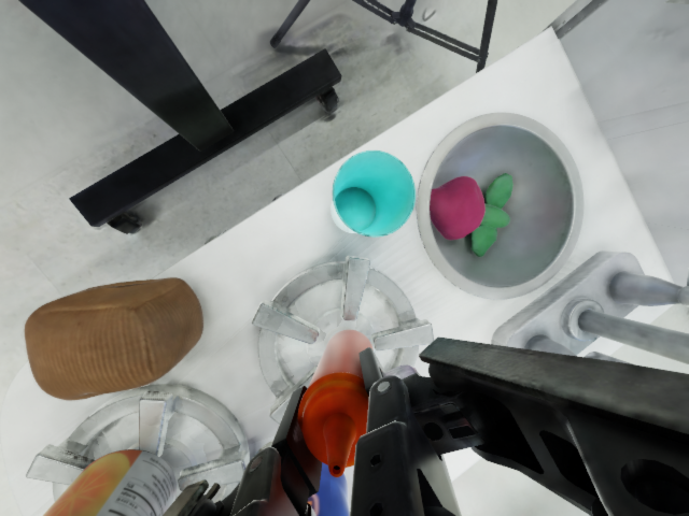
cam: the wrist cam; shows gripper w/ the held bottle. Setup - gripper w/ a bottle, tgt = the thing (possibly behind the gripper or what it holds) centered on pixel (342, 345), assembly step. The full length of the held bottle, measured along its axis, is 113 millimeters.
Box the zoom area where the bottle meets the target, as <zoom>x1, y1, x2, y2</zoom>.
<zoom>220, 226, 510, 516</zoom>
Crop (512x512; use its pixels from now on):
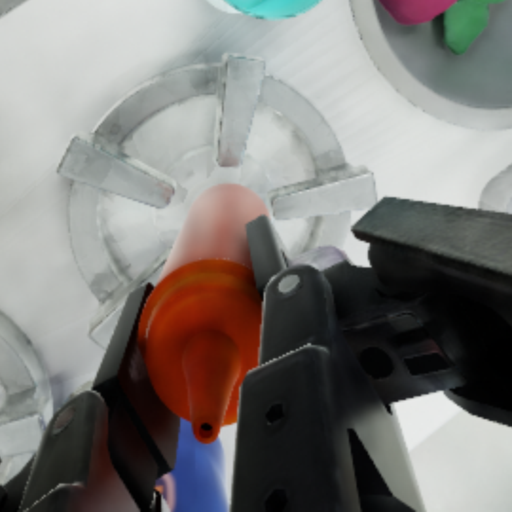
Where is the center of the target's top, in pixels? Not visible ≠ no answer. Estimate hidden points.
(216, 211)
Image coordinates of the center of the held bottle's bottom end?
(228, 225)
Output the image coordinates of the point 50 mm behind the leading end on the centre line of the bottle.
(222, 275)
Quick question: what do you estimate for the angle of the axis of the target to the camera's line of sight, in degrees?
24 degrees
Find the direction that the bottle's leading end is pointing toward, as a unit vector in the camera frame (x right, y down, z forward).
[0.05, 0.08, 1.00]
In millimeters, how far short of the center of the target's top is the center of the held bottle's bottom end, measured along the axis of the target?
15 mm
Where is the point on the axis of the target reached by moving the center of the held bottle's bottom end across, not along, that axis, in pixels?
(221, 225)
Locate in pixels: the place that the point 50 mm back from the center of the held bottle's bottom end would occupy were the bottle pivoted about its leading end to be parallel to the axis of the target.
(254, 297)
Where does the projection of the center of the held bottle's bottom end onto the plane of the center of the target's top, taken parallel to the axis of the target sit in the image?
(223, 211)
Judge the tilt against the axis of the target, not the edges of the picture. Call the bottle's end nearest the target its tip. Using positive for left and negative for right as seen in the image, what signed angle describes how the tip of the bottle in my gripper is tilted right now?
-8°
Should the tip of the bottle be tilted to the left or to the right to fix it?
The tip should be tilted to the left.
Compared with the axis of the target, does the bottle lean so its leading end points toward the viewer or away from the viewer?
away
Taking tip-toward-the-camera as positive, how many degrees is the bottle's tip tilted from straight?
-11 degrees
